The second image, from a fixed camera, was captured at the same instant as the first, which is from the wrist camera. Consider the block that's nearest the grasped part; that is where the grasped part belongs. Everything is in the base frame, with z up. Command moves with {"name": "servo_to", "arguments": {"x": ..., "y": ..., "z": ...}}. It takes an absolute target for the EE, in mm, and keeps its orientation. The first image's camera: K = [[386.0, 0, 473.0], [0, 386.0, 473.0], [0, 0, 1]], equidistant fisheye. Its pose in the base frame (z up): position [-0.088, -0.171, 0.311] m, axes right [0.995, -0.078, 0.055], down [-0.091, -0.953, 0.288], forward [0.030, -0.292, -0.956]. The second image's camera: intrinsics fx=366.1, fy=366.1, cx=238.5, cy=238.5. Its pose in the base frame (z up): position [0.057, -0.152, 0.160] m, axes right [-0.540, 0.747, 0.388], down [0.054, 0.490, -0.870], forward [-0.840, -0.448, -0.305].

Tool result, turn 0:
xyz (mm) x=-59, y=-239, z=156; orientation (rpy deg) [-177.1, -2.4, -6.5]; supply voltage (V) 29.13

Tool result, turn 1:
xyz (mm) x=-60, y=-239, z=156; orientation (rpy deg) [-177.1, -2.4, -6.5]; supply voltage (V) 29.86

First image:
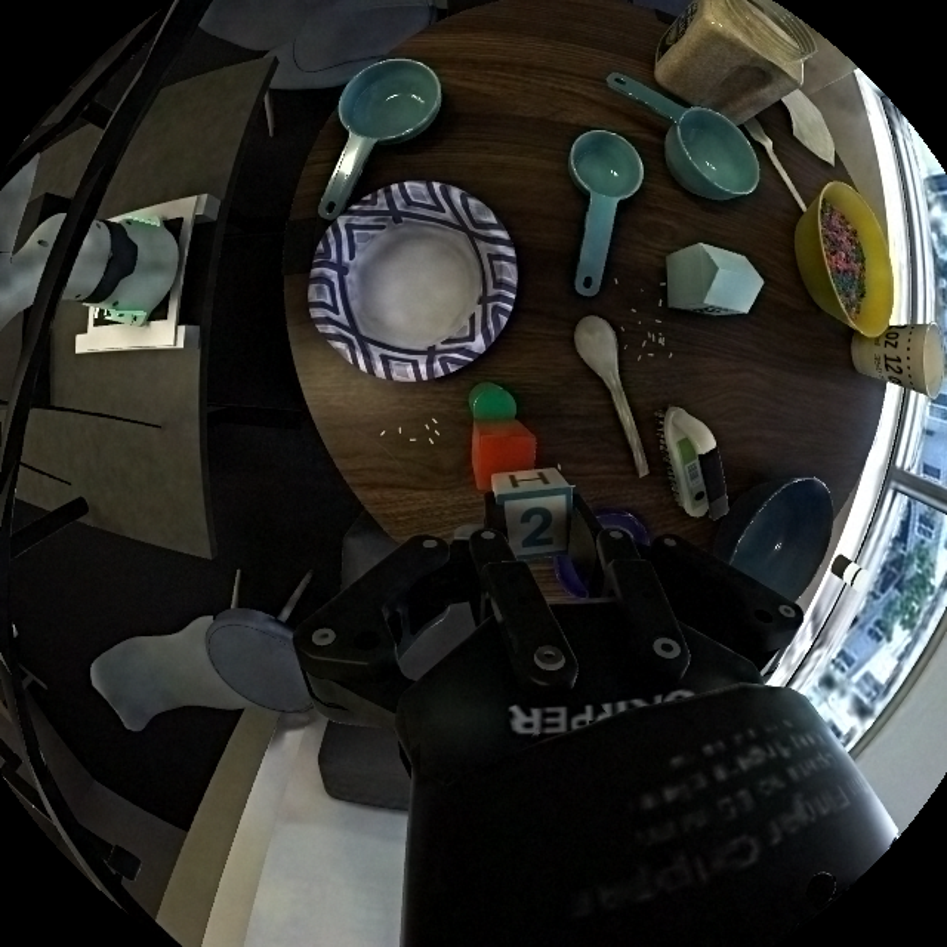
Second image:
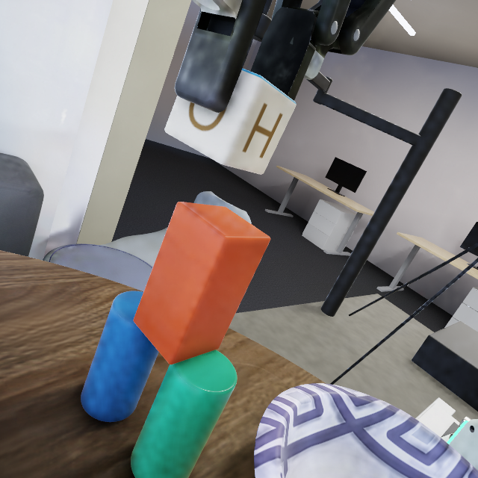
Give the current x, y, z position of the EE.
x=-60, y=-239, z=156
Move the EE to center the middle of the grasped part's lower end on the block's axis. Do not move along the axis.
{"name": "servo_to", "arguments": {"x": -65, "y": -226, "z": 156}}
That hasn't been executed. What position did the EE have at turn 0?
x=-59, y=-239, z=156
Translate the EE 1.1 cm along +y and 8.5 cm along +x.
{"name": "servo_to", "arguments": {"x": 25, "y": -228, "z": 156}}
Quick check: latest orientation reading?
[-177.1, -2.4, -6.5]
